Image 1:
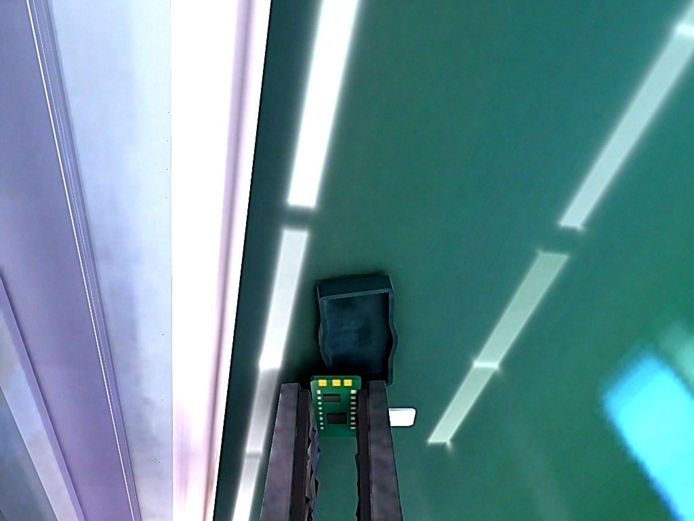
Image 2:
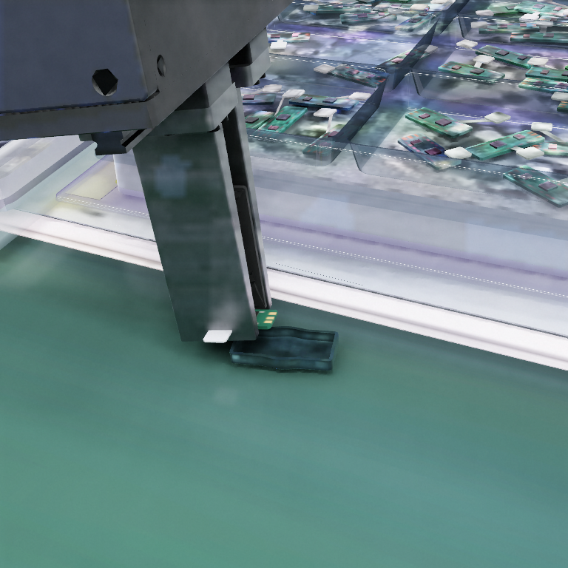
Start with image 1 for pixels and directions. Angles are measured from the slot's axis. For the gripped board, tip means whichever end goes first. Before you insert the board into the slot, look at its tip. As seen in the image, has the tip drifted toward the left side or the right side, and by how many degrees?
The right side, 8 degrees
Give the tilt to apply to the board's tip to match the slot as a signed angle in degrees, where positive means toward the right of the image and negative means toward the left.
-8°
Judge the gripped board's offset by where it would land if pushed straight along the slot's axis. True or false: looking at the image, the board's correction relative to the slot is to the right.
True
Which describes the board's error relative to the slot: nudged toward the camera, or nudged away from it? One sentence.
It's nudged away from the camera.
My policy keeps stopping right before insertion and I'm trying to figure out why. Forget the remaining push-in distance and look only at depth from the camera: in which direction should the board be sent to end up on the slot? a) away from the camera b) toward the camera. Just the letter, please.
b
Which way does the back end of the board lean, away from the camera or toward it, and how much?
Away from the camera, 5 degrees.
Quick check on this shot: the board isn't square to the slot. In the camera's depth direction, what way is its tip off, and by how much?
Toward the camera, 5°
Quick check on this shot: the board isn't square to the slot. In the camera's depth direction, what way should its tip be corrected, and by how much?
Away from the camera, 5°
